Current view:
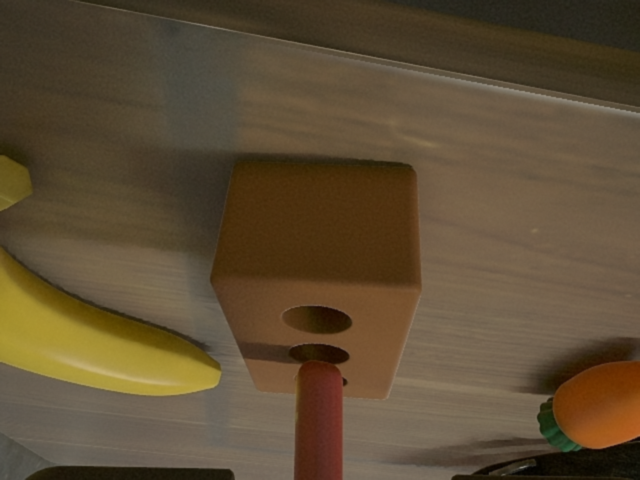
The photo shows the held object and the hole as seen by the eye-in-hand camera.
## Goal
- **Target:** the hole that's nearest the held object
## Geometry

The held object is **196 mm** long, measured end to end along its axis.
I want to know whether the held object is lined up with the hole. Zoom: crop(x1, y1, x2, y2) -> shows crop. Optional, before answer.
crop(200, 250, 430, 480)
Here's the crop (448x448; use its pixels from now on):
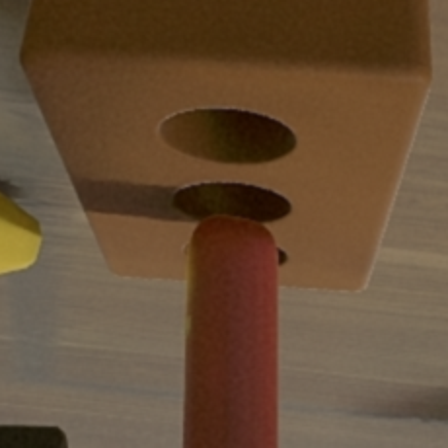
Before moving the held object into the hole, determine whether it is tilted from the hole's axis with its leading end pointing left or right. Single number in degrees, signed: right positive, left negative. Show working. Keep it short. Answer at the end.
Leading end at [232, 221]
30 mm back along its center line: [215, 407]
If it were straight, that would be at [219, 410]
The difference has a component of 4.1 px left
At about 6.54 px/mm, that's 4.1 / 6.54 = 0.6 mm
Its rear end leans asin(0.6 / 30) = 1° that way, so its leading end points right
=> 1
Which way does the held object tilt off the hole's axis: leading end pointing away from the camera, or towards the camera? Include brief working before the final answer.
Leading end at [232, 221]
30 mm back along its center line: [215, 407]
If it were straight, that would be at [219, 410]
The difference has a component of 2.1 px towards the camera
At about 1.19 px/mm, that's 2.1 / 1.19 = 1.8 mm
Its rear end leans asin(1.8 / 30) = 3° that way, so its leading end points away from the camera
=> Away
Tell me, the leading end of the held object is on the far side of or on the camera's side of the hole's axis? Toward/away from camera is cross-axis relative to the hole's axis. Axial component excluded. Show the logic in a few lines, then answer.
Leading end at [232, 221], hole at [231, 204]
Gap along the axis ≈ 2.3 mm
Pushed straight in, it lands at [233, 208]
Its miss has a component of 4.3 px away from the camera
Scale that way ≈ 2.07 px/mm
Offset = 4.3 / 2.07 = 2.1 mm
=> Far side
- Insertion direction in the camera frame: [0.07, -0.84, 0.54]
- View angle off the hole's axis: 70°
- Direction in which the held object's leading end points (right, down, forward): [0.09, -0.80, 0.59]
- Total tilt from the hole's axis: 4°
